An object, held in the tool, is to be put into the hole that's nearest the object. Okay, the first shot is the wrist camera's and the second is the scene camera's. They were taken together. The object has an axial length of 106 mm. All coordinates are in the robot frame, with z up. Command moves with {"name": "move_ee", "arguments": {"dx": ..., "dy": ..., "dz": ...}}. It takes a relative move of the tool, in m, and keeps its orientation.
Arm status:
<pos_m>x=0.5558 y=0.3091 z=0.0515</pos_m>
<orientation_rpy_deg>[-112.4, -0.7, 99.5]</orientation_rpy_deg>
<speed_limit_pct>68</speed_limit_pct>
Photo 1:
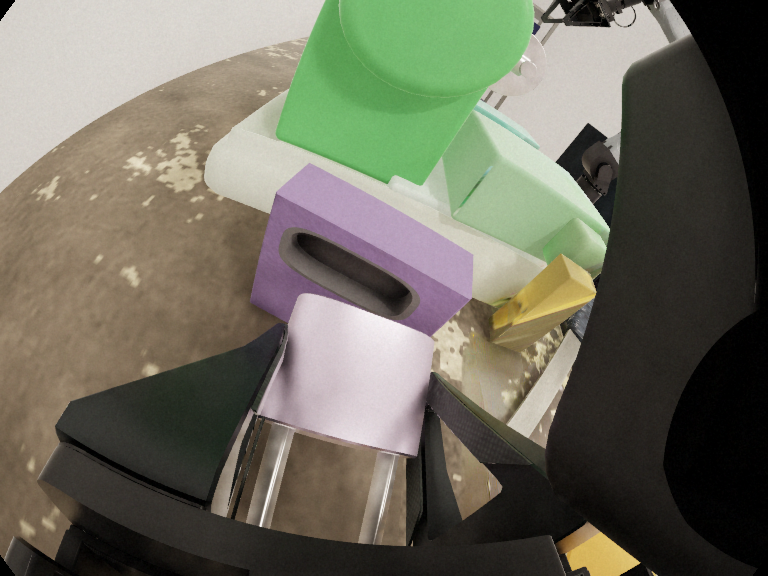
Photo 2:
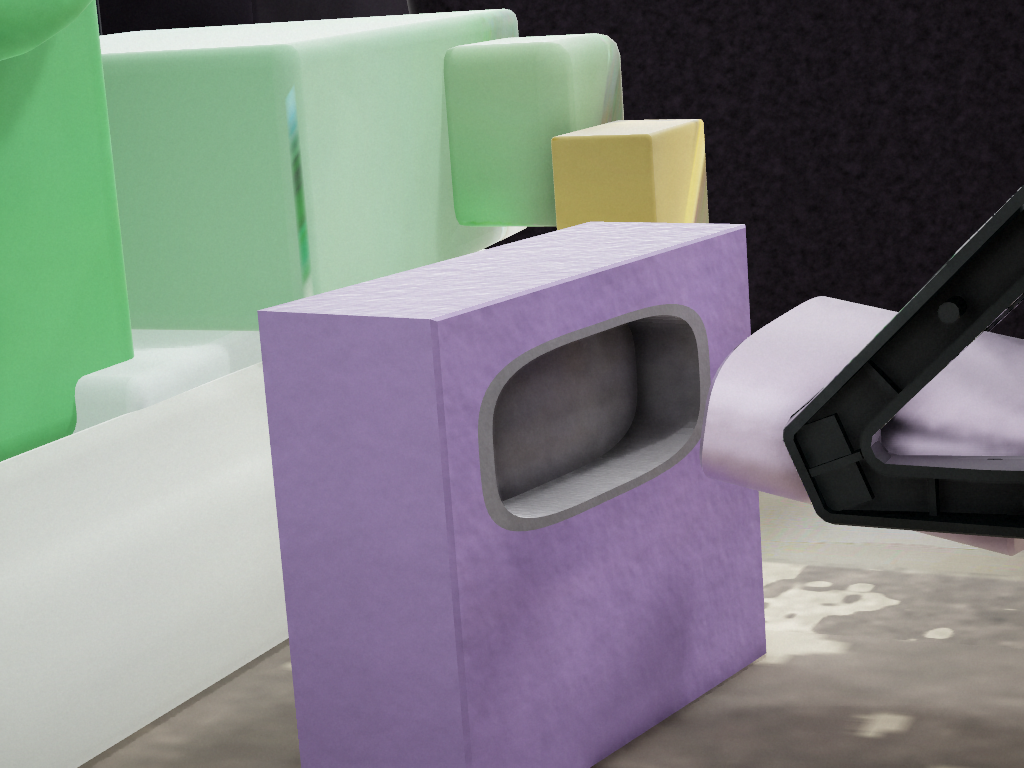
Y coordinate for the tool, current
0.3091 m
